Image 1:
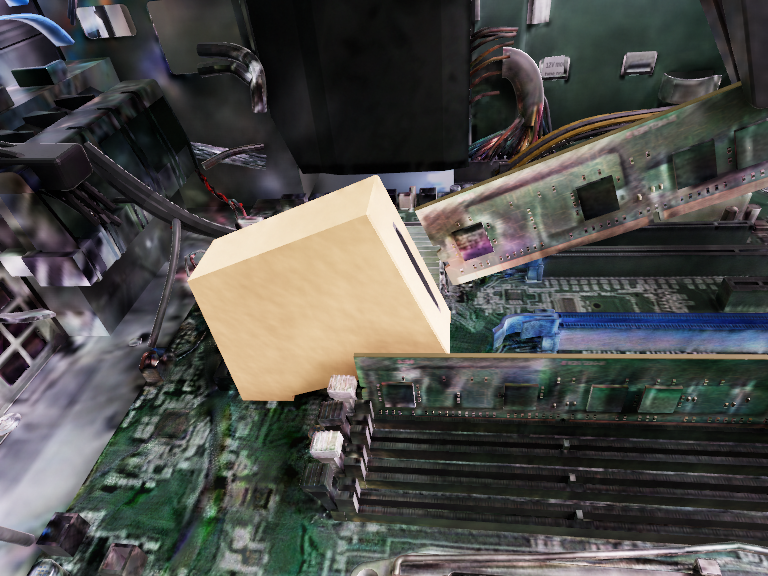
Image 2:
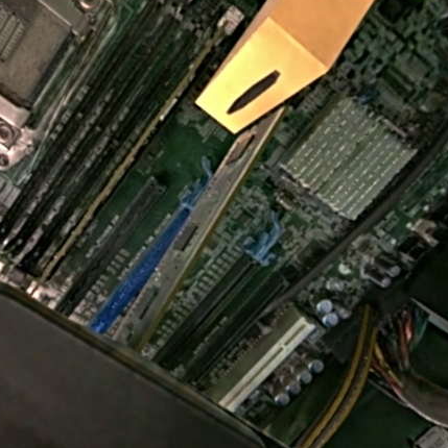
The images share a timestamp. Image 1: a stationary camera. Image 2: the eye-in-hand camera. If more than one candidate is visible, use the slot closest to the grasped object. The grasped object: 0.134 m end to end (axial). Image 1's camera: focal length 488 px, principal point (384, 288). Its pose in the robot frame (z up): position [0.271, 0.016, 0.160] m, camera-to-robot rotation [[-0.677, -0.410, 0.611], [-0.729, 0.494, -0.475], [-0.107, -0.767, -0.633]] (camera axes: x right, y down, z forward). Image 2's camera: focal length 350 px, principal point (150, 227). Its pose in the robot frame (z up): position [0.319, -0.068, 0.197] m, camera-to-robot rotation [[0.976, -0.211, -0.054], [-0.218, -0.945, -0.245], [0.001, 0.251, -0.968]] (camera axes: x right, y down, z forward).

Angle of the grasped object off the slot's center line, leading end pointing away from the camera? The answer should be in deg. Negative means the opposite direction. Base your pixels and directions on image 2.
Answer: 0
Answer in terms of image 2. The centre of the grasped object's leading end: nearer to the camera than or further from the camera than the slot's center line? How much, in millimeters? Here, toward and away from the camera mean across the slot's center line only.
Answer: 2.3 mm further
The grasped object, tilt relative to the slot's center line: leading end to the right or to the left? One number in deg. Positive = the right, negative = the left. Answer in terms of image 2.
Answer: -2
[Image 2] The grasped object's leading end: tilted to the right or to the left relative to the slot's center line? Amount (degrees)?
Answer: 2 deg left
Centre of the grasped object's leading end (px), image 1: (434, 249)
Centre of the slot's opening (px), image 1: (418, 270)
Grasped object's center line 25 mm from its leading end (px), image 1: (514, 220)
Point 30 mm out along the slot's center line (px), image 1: (518, 238)
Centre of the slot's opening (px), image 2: (249, 96)
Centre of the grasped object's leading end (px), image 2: (261, 123)
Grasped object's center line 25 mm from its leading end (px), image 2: (224, 183)
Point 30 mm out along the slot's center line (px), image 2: (201, 166)
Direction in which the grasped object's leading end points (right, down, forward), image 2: [0.53, -0.83, 0.15]
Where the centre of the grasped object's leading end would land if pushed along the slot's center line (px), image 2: (268, 112)
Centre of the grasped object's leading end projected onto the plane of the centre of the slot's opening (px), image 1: (420, 253)
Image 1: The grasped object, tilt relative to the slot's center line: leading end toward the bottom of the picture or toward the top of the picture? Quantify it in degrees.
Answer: 1 deg down
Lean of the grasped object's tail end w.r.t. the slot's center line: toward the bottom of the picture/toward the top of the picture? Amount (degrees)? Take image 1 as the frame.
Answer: 1 deg up
